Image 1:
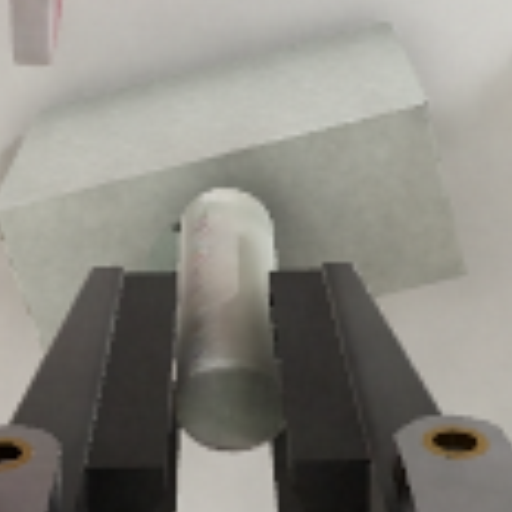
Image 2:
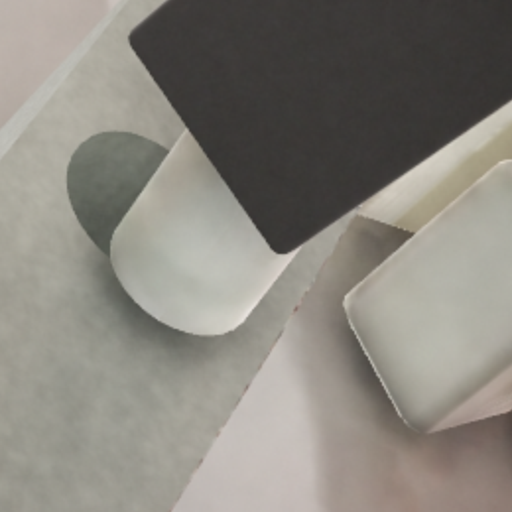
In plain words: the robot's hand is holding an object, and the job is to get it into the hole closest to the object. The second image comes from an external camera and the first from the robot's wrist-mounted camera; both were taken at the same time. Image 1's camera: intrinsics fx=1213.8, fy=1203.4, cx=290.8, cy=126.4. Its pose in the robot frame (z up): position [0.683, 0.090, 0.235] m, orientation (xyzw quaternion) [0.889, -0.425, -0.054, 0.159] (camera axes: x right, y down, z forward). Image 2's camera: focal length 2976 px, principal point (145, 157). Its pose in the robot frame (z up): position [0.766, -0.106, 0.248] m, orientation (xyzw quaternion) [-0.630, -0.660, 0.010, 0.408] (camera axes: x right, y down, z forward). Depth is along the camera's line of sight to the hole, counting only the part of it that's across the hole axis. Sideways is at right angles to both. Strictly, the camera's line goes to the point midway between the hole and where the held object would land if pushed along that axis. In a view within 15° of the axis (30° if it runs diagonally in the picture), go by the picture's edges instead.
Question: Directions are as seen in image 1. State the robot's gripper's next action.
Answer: Swing the object's back end 8° toward the camera, pivoting on its leading end. Move the object 4.1 mm left and 8.3 mm away from the camera. Then guide it straight in.
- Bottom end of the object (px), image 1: (226, 223)
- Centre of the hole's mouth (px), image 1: (199, 265)
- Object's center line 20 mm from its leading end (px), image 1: (225, 293)
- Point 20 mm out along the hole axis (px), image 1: (195, 323)
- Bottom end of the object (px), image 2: (173, 282)
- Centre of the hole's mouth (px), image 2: (143, 205)
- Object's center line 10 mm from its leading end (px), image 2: (221, 218)
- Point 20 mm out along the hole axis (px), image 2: (256, 93)
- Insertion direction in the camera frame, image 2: [-0.53, 0.53, 0.67]
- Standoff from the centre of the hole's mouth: 1.0 mm
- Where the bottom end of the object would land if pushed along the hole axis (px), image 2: (168, 287)
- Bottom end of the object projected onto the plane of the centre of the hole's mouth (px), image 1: (226, 221)
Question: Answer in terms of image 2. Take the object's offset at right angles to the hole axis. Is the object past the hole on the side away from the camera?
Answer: No
